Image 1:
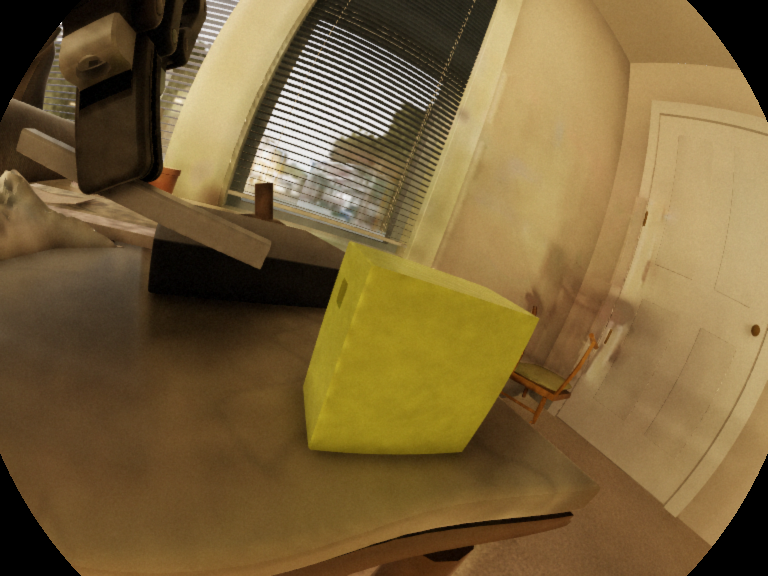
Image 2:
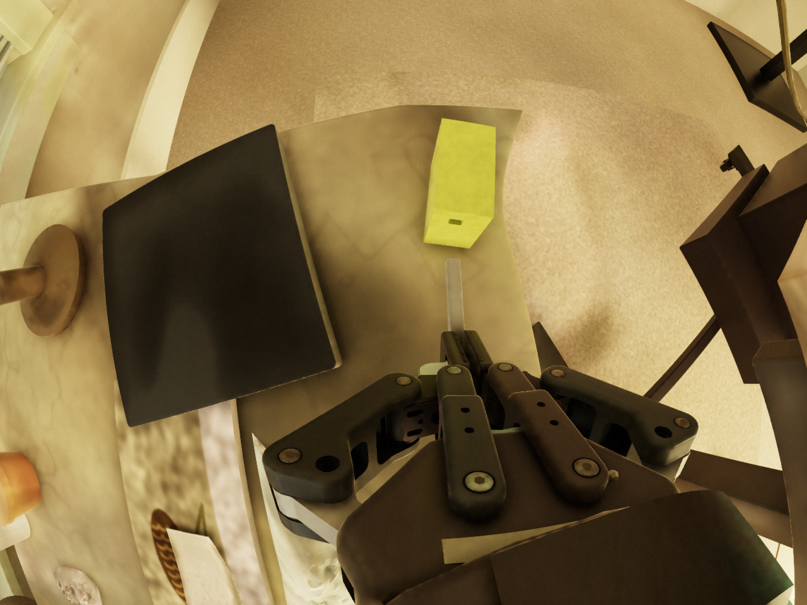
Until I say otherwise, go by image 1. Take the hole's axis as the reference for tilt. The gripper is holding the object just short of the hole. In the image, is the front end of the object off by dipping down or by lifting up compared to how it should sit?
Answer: down

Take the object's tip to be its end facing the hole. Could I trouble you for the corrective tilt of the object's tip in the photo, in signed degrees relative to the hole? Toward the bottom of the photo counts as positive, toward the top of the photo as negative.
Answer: -8°

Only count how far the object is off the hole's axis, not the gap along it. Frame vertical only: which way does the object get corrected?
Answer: Toward the bottom

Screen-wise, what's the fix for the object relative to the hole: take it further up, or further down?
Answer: Take it further down on the screen.

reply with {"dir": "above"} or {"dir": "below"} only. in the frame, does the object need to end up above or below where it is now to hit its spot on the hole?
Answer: {"dir": "below"}

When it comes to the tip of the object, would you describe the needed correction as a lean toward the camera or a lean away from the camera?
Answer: Toward
